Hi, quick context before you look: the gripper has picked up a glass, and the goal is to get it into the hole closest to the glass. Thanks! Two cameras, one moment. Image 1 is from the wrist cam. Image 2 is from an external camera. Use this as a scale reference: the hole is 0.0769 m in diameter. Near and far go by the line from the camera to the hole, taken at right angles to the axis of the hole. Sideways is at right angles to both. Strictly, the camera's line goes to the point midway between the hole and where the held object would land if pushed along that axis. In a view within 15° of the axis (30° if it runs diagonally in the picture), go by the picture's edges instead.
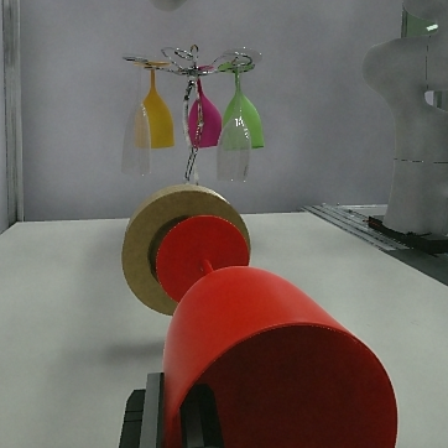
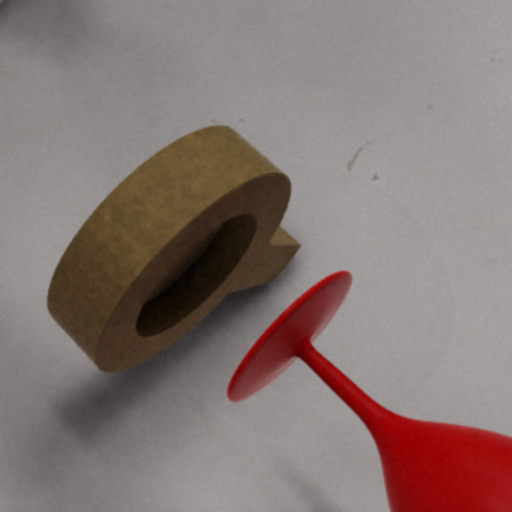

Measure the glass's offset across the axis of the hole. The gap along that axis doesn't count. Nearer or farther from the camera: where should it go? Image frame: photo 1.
farther
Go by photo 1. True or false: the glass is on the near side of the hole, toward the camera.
True
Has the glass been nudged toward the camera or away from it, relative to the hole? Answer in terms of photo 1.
Toward it
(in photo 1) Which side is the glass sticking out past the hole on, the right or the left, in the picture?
right
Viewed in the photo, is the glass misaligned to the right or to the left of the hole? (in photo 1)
Right
